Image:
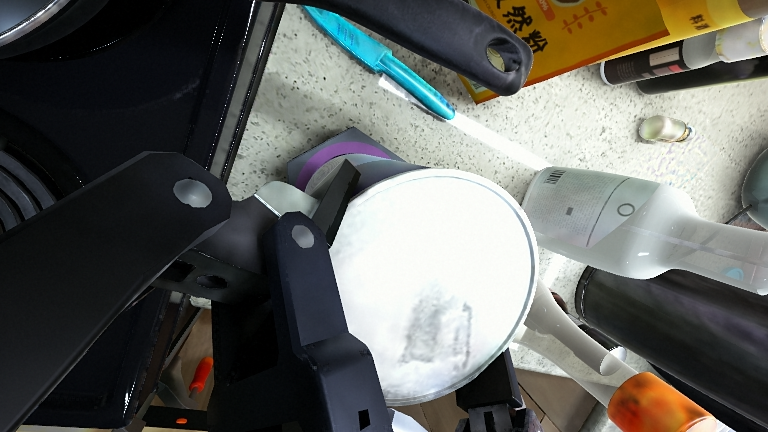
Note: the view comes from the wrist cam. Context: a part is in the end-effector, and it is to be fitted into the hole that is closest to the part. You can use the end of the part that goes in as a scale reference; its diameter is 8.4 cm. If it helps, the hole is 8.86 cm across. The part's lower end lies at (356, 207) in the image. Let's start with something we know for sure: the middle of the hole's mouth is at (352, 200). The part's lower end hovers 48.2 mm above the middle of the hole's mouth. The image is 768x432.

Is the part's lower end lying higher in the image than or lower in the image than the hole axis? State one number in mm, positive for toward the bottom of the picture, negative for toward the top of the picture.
-4

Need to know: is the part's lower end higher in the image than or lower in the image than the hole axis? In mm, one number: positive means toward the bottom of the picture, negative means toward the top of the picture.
-4

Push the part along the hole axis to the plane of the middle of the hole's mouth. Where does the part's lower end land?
(348, 196)

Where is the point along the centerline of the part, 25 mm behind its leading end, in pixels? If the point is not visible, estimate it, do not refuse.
(362, 214)

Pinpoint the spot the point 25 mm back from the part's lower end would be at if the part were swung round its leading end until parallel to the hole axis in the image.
(362, 215)

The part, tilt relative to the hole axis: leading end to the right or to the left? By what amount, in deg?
0.6° left

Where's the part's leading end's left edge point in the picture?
(302, 210)

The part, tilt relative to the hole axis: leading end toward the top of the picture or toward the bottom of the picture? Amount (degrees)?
0.3° down

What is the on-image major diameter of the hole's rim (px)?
91

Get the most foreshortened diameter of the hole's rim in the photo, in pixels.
88

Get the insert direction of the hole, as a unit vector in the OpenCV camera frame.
[-0.25, -0.25, 0.93]

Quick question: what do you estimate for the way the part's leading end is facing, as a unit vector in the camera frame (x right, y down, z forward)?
[-0.26, -0.25, 0.93]
